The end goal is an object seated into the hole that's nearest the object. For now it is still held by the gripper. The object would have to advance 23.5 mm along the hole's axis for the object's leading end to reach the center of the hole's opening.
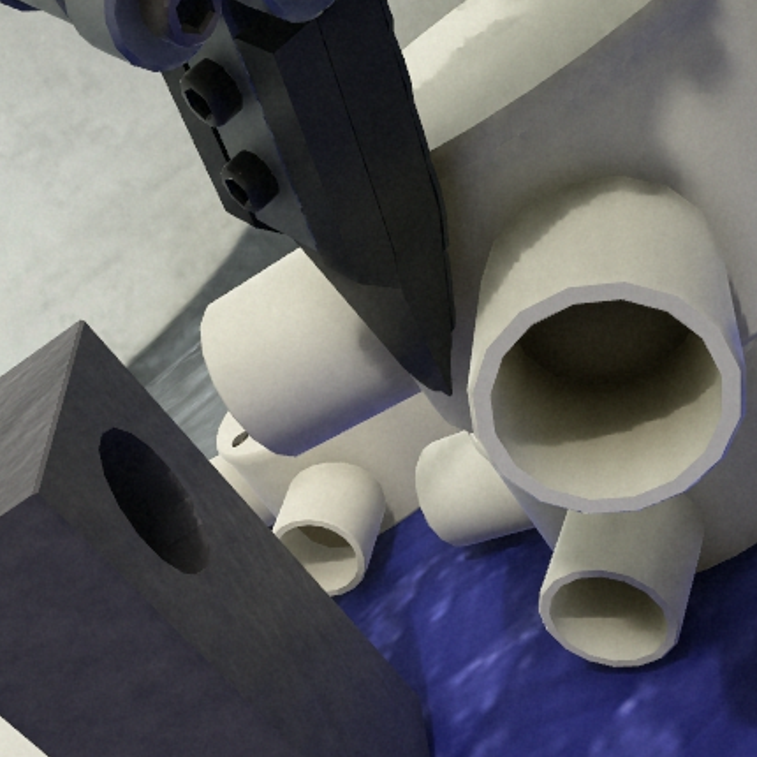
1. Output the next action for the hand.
Tilt the object's back end 4 degrees up in the image and 11 degrees away from the camera, pivoting on its leading end. Shift the object 6.7 mm down in the image and 1.5 mm away from the camera. Then push it straight in.
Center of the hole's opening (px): (156, 501)
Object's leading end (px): (255, 380)
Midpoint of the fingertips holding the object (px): (598, 235)
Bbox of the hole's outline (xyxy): [98, 427, 209, 575]
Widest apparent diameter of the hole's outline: 172 px
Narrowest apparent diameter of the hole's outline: 64 px
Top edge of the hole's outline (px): (106, 428)
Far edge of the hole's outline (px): (181, 483)
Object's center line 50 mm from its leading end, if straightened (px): (558, 178)
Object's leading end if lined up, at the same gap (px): (283, 418)
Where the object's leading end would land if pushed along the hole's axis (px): (127, 465)
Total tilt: 12 degrees
